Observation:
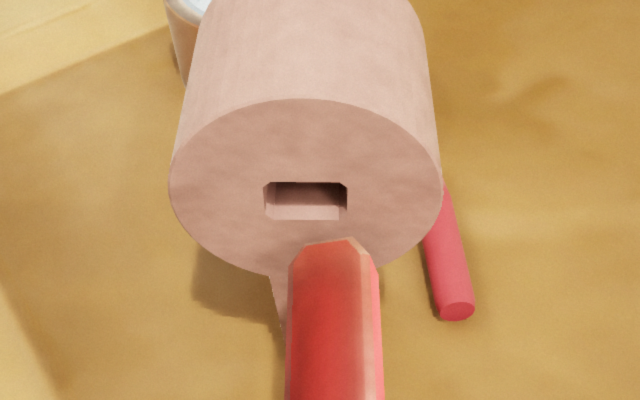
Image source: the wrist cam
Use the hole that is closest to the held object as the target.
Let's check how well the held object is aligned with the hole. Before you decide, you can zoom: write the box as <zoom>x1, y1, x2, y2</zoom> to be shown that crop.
<zoom>170, 20, 550, 400</zoom>
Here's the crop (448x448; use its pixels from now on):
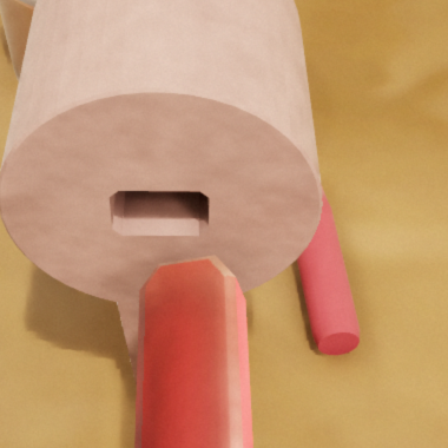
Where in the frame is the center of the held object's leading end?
(193, 271)
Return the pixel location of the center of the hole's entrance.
(159, 214)
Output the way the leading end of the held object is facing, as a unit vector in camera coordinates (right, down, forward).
[0.01, -0.81, 0.59]
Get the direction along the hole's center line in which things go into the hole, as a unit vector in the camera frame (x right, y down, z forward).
[0.02, -0.75, 0.67]
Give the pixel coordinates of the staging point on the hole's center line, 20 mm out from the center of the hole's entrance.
(157, 286)
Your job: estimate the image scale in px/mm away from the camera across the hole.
3.0
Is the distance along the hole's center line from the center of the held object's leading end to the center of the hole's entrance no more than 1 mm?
No
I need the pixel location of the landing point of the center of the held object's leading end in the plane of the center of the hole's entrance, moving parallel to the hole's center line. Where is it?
(193, 229)
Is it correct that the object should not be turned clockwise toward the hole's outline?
No
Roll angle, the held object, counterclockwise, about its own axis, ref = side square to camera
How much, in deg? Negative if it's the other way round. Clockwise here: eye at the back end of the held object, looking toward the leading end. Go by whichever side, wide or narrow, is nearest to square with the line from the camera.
15
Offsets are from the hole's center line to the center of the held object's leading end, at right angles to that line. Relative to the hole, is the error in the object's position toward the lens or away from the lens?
Away from the lens
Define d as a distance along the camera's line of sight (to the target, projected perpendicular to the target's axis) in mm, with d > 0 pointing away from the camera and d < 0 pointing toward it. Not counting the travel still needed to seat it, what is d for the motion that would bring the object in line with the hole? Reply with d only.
-4.9
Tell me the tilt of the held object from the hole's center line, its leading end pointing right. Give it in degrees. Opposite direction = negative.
0
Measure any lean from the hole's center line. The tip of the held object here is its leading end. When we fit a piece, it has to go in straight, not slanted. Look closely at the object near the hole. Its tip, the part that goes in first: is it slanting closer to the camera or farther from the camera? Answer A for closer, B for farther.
A
